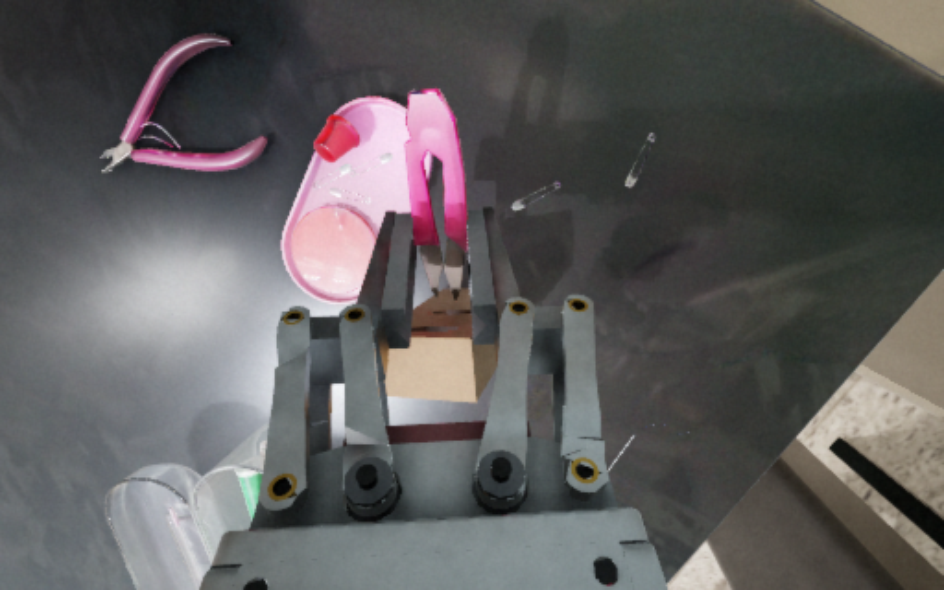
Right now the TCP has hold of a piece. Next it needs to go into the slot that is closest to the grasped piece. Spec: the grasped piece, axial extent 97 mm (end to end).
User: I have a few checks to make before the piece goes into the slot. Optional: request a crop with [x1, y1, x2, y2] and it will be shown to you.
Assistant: [360, 150, 550, 340]
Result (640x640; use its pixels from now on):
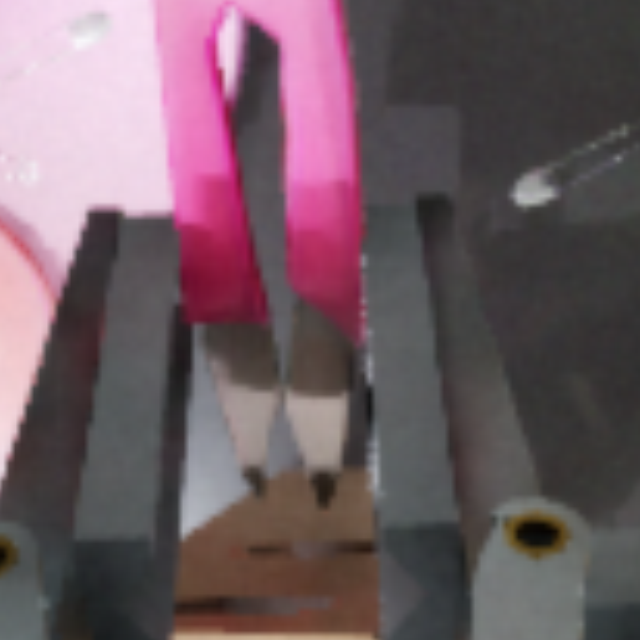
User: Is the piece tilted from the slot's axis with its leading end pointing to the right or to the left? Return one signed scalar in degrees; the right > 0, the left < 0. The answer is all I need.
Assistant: 0
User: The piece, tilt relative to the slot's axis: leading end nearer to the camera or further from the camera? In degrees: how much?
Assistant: 26° further
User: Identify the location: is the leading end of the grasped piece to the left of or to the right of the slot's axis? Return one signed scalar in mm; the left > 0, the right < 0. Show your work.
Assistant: Leading end at [293, 511], slot at [312, 549]
Gap along the axis ≈ 5.5 mm
Pushed straight in, it lands at [297, 547]
Its miss has a component of 15.0 px to the left
Scale that way ≈ 6.88 px/mm
Offset = 15.0 / 6.88 = 2.2 mm
Final answer: +2.2
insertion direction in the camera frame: [0.08, 0.97, 0.23]
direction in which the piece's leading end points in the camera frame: [0.03, 0.77, 0.64]
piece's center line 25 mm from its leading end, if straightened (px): [277, 340]
